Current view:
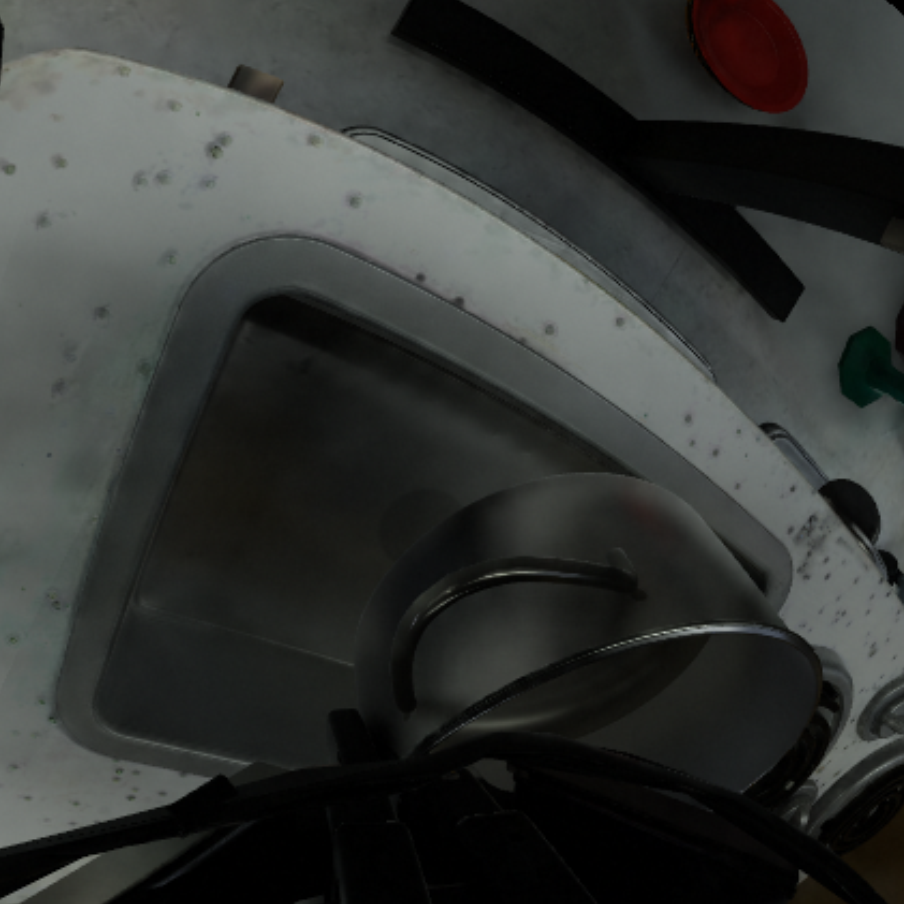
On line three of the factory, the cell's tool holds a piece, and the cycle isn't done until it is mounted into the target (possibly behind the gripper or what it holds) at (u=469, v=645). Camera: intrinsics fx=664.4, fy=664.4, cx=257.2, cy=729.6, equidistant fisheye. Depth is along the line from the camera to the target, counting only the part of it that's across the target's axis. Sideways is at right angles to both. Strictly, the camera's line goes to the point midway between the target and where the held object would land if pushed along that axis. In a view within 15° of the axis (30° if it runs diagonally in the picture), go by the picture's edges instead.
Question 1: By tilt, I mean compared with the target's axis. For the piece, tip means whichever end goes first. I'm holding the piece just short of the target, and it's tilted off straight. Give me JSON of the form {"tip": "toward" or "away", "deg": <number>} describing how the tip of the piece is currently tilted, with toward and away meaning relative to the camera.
{"tip": "toward", "deg": 9}
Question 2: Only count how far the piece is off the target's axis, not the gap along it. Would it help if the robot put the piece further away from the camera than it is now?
Yes
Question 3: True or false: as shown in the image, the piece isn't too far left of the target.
True
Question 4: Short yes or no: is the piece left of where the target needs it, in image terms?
No
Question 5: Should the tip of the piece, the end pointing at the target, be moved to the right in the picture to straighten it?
No
